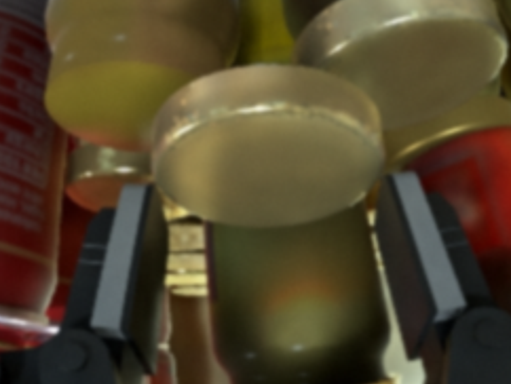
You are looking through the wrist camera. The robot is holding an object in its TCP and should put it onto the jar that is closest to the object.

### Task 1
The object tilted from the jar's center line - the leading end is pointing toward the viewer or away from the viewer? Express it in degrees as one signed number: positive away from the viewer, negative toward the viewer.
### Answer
10
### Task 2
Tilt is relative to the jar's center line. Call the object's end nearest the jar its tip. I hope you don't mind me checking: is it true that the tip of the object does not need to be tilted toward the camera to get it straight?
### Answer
No
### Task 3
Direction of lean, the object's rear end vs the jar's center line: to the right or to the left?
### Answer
left
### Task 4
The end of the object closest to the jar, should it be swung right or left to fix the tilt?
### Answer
It should be swung left.
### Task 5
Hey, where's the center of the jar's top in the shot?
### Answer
(136, 114)
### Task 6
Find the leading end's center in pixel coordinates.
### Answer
(267, 140)
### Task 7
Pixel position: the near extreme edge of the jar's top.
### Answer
(124, 61)
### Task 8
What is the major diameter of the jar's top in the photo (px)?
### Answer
187
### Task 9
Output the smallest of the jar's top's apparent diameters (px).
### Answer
90
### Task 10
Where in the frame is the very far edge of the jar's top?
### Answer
(146, 152)
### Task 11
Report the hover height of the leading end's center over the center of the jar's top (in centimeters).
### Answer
0.78
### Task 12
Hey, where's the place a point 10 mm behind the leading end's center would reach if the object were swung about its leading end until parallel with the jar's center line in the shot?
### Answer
(272, 182)
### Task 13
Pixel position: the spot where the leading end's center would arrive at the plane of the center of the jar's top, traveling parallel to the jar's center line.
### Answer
(263, 110)
